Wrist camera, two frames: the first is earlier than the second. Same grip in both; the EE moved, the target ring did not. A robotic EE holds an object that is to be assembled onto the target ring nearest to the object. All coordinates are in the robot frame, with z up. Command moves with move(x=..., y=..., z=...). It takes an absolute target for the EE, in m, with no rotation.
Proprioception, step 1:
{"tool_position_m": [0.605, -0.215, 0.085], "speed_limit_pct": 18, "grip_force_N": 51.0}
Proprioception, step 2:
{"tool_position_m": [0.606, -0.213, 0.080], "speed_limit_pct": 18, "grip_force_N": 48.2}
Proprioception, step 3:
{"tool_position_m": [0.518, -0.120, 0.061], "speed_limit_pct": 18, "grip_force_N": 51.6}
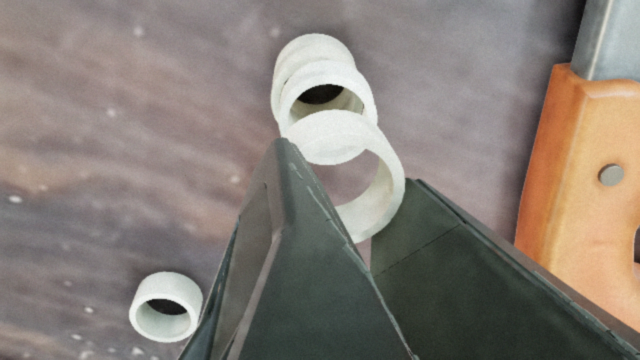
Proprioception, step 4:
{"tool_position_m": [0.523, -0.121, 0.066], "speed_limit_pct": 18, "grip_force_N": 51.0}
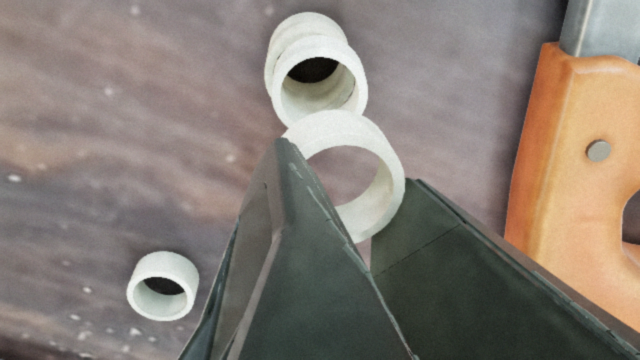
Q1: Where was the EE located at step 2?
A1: [0.606, -0.213, 0.080]
